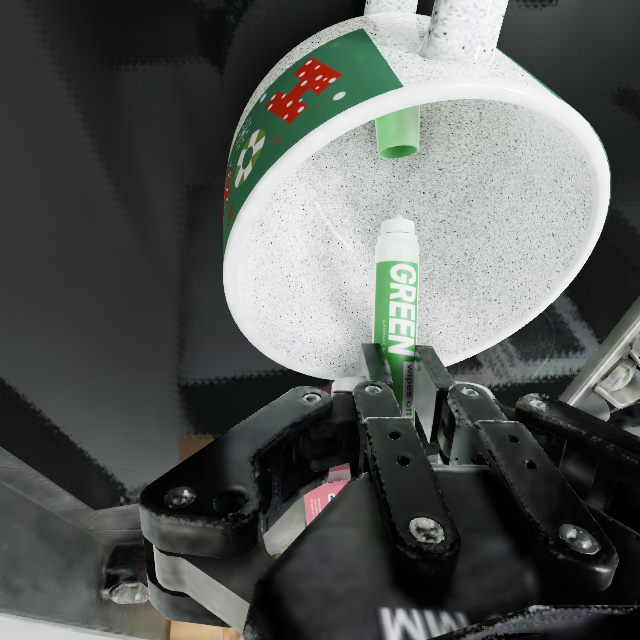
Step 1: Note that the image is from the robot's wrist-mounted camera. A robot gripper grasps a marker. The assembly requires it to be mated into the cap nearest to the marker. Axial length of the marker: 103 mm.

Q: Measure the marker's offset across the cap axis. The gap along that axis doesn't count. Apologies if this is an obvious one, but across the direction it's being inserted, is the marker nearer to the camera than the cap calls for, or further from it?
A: further
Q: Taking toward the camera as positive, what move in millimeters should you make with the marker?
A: 8.4 mm
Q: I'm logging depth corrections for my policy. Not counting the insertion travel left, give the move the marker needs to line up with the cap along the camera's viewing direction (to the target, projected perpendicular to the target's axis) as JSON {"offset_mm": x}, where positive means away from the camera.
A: {"offset_mm": -8.4}
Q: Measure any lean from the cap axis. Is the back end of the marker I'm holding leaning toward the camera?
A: Yes.
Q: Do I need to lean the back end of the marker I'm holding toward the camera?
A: No.
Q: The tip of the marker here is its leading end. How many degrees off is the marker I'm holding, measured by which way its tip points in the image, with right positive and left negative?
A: 4°
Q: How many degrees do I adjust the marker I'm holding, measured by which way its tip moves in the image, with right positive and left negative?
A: -4°
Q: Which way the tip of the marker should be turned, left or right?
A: It should be turned to the left.
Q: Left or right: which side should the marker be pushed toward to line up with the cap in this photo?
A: right
